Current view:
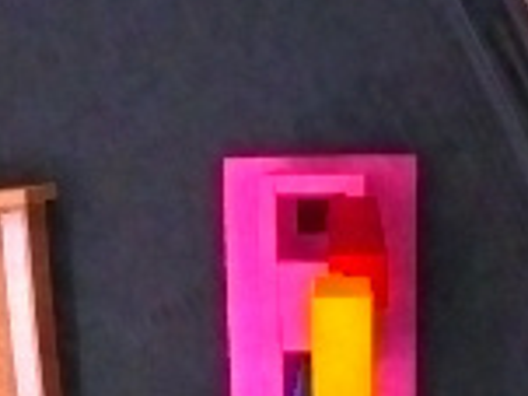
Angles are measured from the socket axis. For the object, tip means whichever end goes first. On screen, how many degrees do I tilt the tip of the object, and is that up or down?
11°, down
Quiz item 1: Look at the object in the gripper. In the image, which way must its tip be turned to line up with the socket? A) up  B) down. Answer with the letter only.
B
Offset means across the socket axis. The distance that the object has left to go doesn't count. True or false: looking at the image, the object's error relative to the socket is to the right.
True
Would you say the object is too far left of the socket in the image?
No
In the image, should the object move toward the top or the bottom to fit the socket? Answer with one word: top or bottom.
bottom
